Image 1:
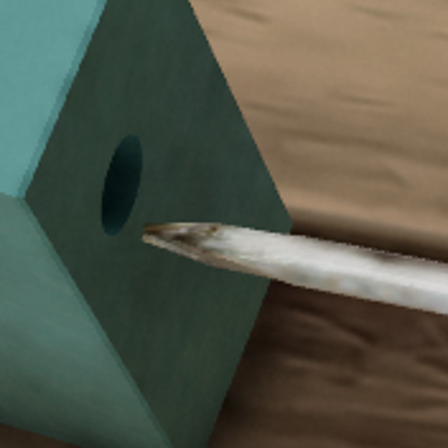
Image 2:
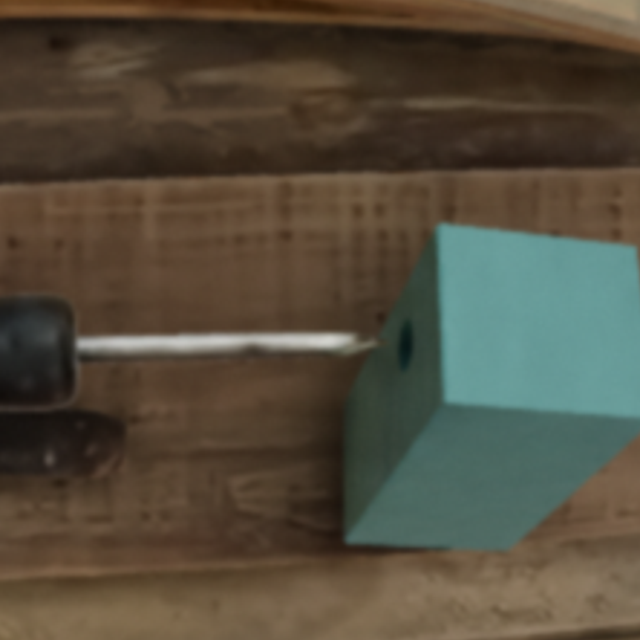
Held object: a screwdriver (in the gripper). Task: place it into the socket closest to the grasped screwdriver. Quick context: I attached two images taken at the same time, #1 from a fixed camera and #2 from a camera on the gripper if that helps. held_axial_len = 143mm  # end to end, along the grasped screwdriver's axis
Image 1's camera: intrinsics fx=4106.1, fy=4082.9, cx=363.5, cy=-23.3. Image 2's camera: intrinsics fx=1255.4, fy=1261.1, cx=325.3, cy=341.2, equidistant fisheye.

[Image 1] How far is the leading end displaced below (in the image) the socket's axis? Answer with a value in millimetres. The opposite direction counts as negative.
3.7
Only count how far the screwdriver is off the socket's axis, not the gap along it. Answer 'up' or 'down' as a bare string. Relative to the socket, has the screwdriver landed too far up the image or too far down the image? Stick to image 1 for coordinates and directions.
down
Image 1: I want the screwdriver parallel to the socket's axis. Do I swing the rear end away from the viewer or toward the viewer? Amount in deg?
Toward, 4 degrees
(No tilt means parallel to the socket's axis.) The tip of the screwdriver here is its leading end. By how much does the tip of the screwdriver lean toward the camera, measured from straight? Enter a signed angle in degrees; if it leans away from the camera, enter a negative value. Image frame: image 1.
4°
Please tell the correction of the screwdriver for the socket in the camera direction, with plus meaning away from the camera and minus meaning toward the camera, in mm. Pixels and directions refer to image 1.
-3.4 mm
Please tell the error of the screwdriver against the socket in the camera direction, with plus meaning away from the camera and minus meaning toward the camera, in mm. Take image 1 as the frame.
+3.4 mm
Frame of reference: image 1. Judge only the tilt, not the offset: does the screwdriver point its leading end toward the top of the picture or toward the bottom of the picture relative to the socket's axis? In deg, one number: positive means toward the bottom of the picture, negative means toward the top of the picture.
4
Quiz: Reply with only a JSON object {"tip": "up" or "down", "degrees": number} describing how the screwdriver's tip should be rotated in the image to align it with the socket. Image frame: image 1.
{"tip": "up", "degrees": 4}
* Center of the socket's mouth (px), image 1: (121, 184)
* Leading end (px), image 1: (143, 231)
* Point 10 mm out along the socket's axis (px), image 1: (221, 211)
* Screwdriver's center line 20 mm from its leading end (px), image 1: (349, 271)
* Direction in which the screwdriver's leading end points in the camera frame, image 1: [-0.96, -0.17, 0.22]
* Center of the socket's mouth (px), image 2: (405, 345)
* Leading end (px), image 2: (387, 342)
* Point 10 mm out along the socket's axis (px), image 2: (346, 340)
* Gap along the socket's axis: 2.0 mm
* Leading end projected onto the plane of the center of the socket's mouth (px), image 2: (399, 343)
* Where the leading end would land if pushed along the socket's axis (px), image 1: (123, 226)
